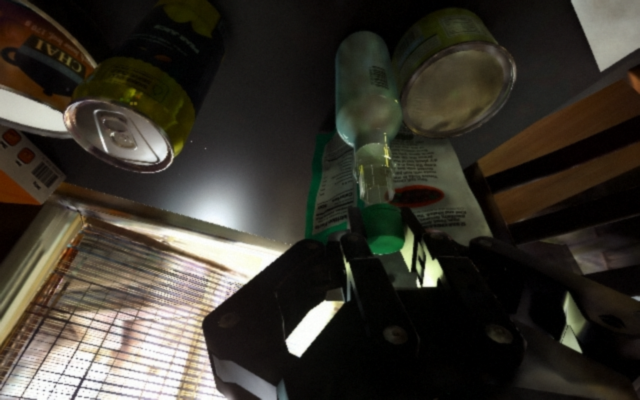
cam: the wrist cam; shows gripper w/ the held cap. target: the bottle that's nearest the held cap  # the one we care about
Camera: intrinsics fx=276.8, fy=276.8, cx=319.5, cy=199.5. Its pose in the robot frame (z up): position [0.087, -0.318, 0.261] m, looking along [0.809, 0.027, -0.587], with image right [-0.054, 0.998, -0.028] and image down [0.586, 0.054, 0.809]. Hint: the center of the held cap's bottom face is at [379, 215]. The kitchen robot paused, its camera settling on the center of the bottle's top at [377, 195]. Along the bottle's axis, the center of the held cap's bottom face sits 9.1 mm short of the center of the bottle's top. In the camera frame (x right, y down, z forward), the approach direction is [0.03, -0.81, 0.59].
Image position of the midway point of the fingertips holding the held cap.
[377, 221]
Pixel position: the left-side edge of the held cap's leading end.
[358, 217]
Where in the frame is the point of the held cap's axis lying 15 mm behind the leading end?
[382, 237]
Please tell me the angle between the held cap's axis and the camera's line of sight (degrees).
58°
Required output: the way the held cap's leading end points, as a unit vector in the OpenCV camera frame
[0.02, -0.81, 0.59]
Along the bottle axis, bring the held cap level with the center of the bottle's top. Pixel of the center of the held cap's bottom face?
[378, 202]
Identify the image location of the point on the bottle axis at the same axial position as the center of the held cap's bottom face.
[379, 208]
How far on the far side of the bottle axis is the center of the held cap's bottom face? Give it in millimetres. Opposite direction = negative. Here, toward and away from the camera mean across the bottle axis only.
6.9
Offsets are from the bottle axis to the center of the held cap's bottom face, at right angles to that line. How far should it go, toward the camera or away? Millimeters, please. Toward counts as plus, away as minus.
+6.9 mm
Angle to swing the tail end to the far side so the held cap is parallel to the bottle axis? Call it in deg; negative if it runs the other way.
0
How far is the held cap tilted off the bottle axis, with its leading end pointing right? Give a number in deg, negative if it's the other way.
0
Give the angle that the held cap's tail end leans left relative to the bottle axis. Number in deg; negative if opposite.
0
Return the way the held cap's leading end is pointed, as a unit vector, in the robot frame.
[0.00, -0.01, -1.00]
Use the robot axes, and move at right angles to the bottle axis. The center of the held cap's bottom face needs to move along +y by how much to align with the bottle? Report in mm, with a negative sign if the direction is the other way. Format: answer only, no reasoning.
-2.0
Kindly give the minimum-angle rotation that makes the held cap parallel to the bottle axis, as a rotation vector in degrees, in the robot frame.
[0, 0, 0]
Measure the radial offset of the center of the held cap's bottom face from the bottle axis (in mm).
6.9 mm
